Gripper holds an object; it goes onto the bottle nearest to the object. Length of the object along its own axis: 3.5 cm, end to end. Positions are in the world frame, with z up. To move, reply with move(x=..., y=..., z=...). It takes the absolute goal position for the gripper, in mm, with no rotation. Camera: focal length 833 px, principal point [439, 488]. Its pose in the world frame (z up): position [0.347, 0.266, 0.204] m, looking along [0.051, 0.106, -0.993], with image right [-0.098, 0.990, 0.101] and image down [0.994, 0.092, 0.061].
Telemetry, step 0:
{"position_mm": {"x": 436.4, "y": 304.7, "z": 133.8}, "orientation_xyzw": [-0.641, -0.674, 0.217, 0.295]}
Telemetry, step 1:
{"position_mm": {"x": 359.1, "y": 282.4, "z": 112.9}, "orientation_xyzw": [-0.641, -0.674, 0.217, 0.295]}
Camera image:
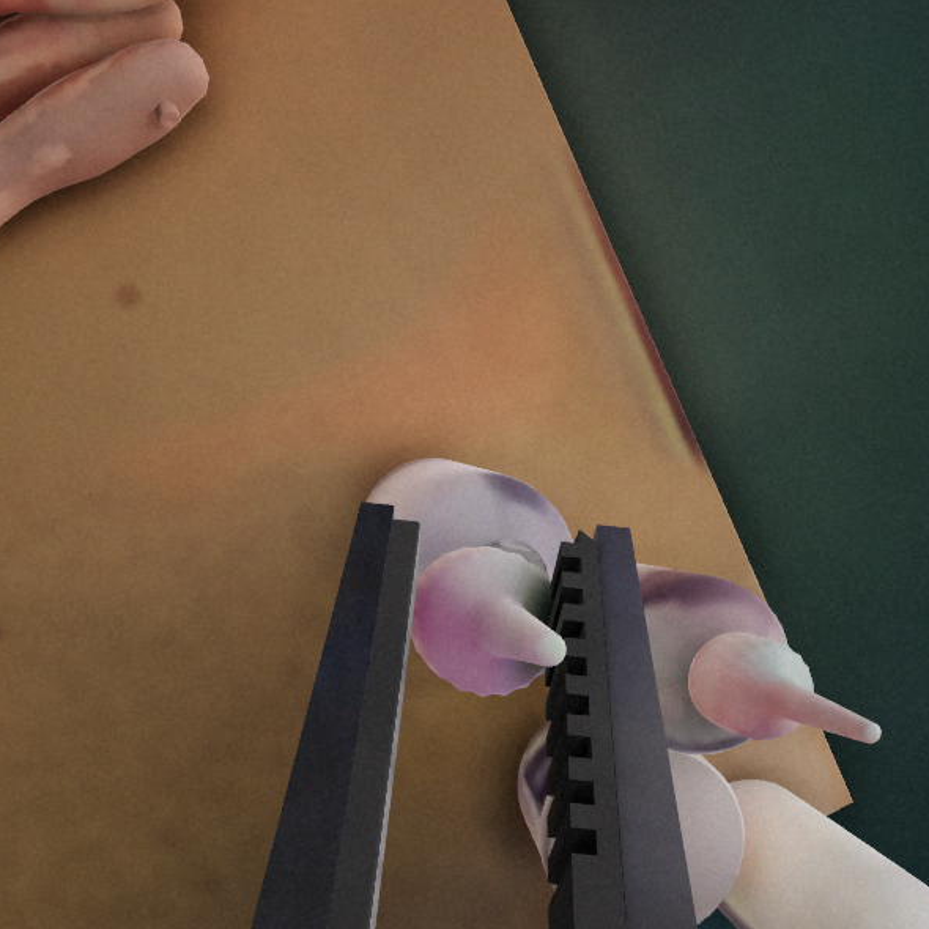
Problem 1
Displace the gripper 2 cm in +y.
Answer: move(x=359.1, y=302.4, z=112.9)
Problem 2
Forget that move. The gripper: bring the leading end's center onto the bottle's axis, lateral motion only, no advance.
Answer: move(x=359.9, y=292.5, z=112.9)
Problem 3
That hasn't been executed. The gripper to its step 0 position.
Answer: move(x=436.4, y=304.7, z=133.8)
